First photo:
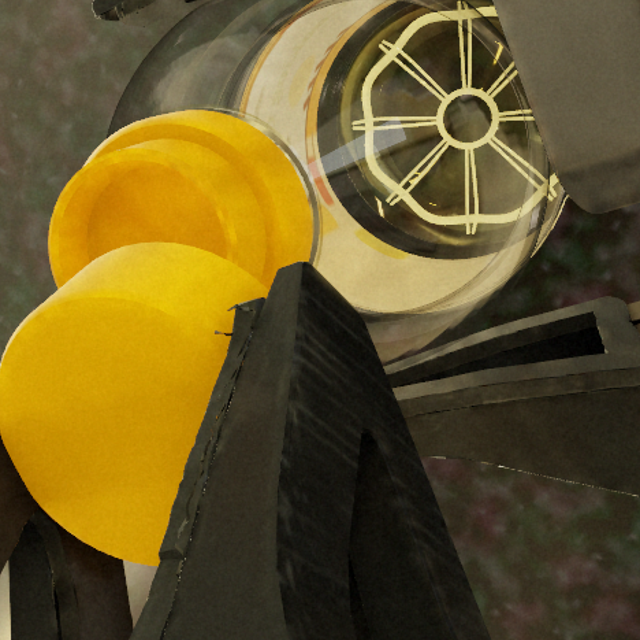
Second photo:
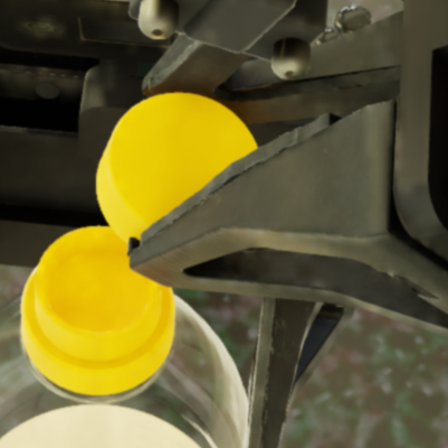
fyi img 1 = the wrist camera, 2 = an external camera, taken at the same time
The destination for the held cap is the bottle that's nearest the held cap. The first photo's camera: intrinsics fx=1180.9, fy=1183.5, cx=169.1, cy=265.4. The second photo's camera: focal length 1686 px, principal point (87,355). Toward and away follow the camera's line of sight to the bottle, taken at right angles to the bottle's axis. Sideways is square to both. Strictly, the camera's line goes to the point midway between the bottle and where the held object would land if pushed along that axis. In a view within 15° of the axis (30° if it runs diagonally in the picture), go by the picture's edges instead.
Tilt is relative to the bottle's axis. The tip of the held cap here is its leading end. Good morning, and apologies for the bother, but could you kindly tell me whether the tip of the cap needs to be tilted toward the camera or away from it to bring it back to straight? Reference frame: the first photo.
Away
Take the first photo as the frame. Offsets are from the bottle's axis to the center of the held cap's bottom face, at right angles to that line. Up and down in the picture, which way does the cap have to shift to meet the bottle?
Up
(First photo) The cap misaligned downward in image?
Yes
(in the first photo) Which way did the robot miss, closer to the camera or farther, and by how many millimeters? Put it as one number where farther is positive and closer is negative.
-8 mm
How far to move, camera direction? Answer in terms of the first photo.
8 mm away from the camera.
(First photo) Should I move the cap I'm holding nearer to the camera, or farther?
I should move it farther.
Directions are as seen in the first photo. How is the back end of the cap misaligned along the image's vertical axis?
Tilted down
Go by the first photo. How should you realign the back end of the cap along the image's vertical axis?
Tilt it up
